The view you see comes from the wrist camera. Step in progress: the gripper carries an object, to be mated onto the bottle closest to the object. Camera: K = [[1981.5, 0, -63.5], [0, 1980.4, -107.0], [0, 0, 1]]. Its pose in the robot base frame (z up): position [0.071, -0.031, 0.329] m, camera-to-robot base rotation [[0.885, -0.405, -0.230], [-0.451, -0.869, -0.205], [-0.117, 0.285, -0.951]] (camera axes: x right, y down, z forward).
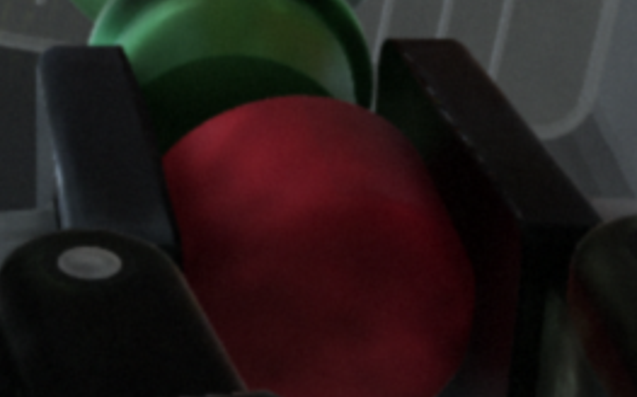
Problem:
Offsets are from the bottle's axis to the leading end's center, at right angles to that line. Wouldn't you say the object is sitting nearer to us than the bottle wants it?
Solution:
No

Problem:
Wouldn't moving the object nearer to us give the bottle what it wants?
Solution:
Yes

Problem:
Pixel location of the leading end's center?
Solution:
(280, 222)

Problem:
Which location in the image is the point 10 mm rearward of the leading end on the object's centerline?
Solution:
(309, 302)

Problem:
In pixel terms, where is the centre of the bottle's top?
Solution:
(232, 176)

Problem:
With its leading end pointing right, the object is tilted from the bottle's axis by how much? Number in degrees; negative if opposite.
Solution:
-9

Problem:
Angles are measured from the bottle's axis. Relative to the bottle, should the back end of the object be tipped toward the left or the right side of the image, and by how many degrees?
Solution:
Toward the left side, 9 degrees

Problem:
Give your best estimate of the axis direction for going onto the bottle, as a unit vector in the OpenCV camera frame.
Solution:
[0.12, -0.28, 0.95]

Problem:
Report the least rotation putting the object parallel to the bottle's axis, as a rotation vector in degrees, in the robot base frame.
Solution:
[-13, -5, 0]

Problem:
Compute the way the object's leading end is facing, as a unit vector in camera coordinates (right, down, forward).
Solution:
[-0.06, -0.44, 0.89]

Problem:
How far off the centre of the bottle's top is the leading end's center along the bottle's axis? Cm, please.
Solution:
0.5 cm

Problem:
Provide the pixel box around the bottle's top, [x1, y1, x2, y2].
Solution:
[102, 55, 365, 294]

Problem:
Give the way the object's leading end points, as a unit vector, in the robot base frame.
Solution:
[-0.08, 0.23, -0.97]

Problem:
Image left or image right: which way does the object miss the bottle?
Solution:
Image right

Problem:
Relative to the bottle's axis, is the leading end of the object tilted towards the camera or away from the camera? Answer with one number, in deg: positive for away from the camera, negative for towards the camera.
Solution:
-11
